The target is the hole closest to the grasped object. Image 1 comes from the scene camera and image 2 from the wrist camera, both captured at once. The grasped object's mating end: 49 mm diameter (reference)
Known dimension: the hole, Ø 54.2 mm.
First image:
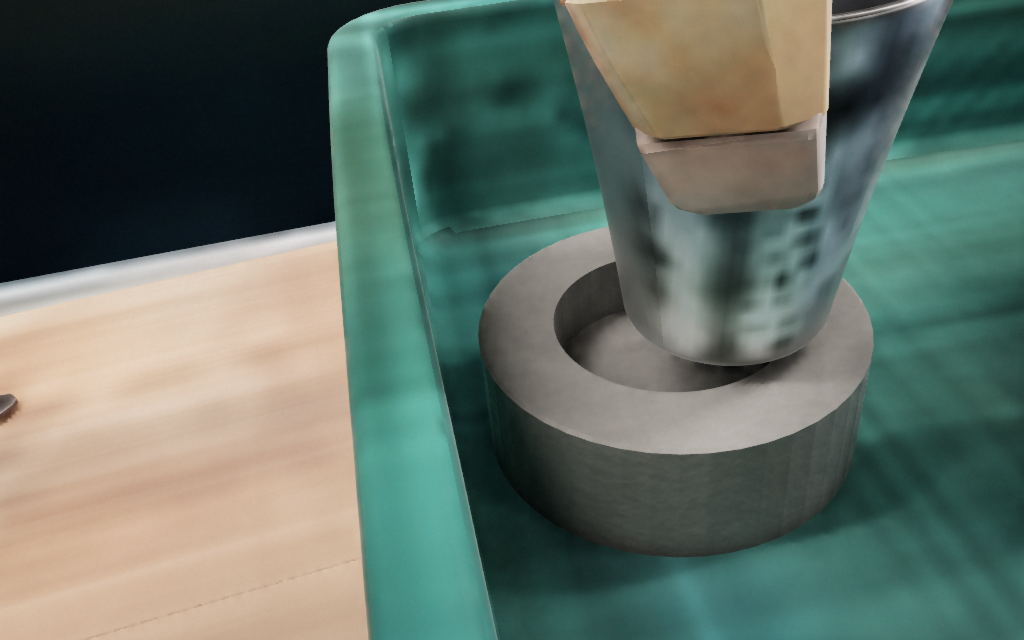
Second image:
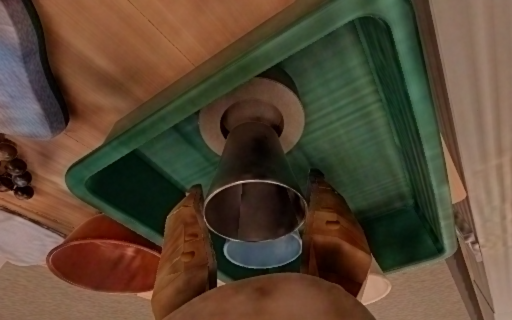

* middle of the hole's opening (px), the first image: (669, 316)
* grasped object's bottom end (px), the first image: (723, 307)
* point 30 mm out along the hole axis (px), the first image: (671, 202)
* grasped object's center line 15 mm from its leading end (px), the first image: (727, 251)
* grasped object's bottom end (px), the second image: (252, 141)
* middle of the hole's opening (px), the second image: (252, 126)
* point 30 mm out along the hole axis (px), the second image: (253, 149)
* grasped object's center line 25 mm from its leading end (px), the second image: (253, 161)
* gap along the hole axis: 4.6 mm
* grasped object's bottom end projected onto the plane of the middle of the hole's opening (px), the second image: (252, 137)
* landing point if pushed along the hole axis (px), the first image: (722, 323)

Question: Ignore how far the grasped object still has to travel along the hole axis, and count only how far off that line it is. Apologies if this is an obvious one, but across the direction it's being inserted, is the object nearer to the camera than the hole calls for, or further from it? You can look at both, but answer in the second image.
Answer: further

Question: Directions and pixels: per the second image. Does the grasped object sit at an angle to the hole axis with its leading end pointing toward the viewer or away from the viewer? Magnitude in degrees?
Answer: 0°

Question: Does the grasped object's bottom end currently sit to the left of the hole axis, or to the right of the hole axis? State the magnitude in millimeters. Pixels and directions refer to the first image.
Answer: 12.2 mm right
